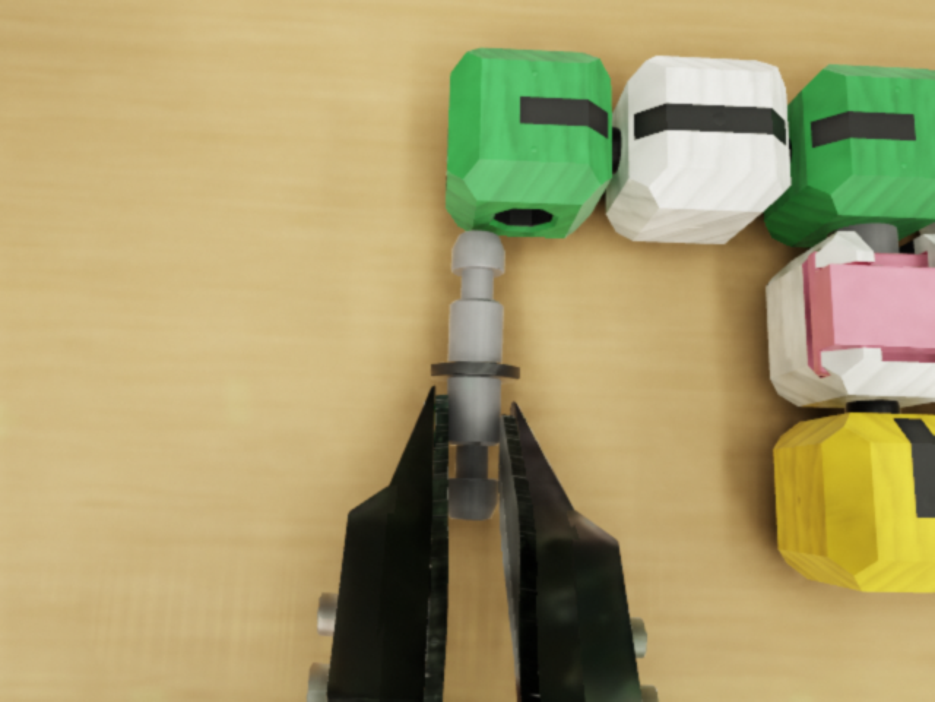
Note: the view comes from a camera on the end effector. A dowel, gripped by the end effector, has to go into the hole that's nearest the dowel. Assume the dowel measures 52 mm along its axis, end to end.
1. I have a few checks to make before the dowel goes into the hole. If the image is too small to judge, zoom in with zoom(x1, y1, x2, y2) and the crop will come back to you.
zoom(330, 120, 630, 420)
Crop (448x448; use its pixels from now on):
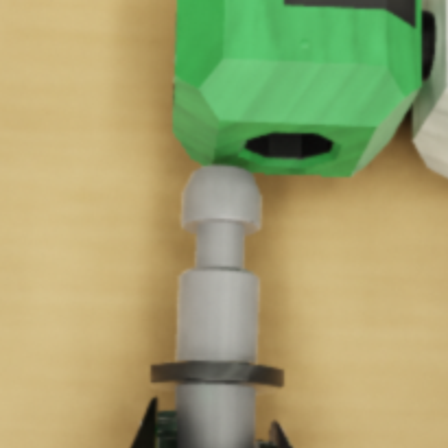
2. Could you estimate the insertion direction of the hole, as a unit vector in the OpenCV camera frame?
[0.03, -0.99, 0.15]
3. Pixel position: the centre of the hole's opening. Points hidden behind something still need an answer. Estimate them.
(289, 149)
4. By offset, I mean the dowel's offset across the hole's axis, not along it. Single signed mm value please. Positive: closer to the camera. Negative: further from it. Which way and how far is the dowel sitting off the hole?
-2.0
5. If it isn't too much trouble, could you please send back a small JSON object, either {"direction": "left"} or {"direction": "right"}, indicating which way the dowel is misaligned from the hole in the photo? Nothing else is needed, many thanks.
{"direction": "left"}
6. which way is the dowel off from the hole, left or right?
left
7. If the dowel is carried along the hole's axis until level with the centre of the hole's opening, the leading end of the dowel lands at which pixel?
(222, 153)
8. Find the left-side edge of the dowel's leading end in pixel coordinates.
(187, 172)
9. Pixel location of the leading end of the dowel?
(222, 173)
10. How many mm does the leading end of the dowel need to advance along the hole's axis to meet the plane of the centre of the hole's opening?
2.6 mm
